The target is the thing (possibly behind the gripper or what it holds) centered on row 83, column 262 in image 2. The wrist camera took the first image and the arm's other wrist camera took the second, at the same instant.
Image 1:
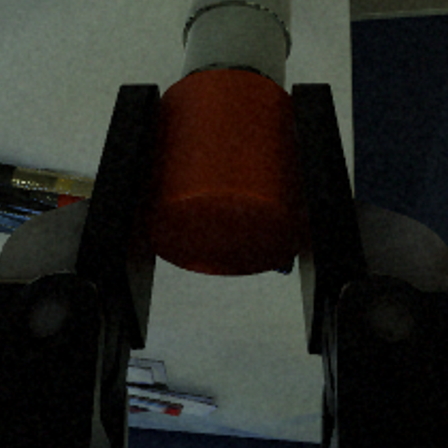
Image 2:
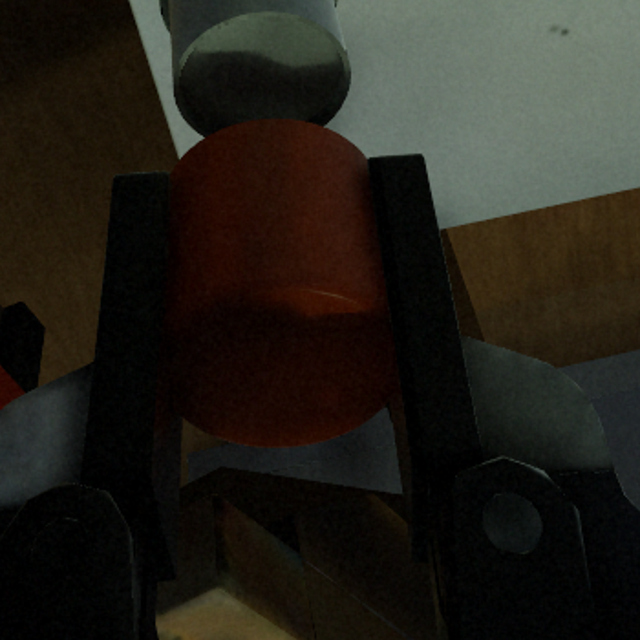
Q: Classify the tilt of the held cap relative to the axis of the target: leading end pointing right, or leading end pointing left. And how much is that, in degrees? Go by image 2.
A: Right, 3°

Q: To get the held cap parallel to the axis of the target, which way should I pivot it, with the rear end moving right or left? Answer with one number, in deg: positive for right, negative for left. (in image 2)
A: 3

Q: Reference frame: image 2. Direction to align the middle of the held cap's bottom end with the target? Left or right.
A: Right

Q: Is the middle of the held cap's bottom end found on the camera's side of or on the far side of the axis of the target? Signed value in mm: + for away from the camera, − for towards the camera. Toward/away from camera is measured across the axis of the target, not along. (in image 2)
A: 8.8

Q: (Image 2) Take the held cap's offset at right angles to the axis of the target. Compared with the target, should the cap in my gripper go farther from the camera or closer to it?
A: It should go closer to the camera.
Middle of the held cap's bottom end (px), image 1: (226, 117)
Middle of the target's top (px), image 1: (229, 101)
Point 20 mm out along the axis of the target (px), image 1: (221, 178)
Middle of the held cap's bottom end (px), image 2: (271, 199)
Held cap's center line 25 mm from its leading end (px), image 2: (282, 372)
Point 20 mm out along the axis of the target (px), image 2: (279, 196)
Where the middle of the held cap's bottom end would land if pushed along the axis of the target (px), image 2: (262, 133)
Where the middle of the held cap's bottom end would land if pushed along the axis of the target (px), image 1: (231, 73)

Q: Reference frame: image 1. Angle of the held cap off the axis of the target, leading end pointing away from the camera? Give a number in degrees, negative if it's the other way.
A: -1
